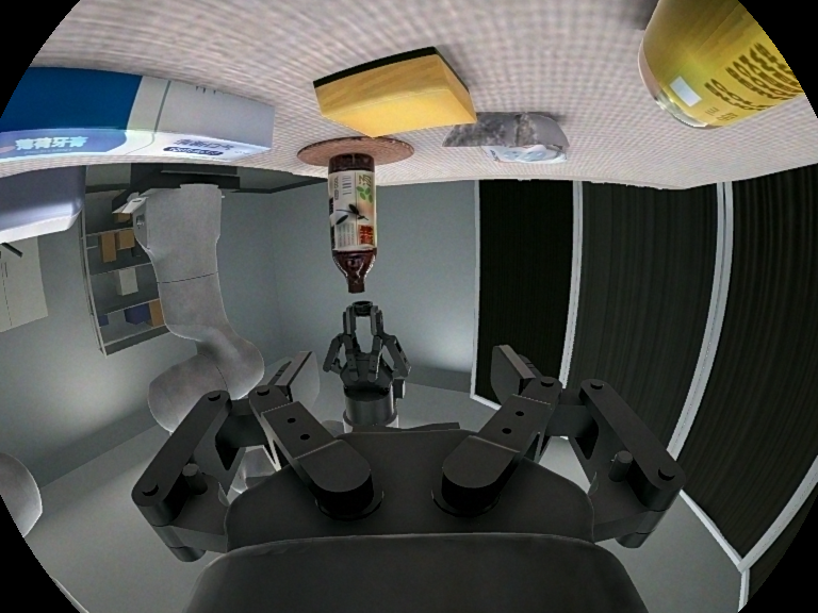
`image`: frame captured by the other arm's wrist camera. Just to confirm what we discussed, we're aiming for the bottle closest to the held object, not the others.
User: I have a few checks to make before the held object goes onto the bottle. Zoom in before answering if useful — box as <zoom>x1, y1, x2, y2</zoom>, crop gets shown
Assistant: <zoom>300, 260, 410, 370</zoom>
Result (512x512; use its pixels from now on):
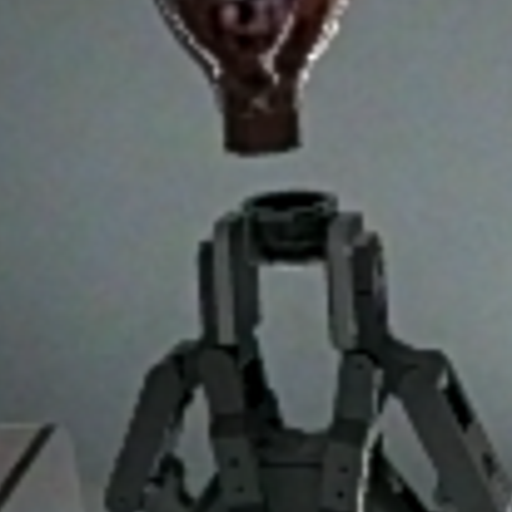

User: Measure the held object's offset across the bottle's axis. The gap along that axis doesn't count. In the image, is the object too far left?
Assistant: No

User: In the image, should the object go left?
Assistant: Yes

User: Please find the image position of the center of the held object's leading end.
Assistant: (289, 200)

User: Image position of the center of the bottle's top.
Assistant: (262, 148)

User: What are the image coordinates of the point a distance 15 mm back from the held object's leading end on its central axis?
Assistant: (292, 248)

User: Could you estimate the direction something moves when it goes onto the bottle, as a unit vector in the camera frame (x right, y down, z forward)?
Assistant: [-0.03, -0.97, -0.25]

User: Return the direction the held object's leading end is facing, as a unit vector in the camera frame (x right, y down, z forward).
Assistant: [-0.03, -0.97, -0.24]

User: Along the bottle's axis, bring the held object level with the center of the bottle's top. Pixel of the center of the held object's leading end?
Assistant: (285, 146)

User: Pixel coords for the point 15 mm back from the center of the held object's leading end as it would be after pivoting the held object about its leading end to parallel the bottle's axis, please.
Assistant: (292, 248)

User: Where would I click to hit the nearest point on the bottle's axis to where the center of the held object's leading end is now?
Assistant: (266, 202)
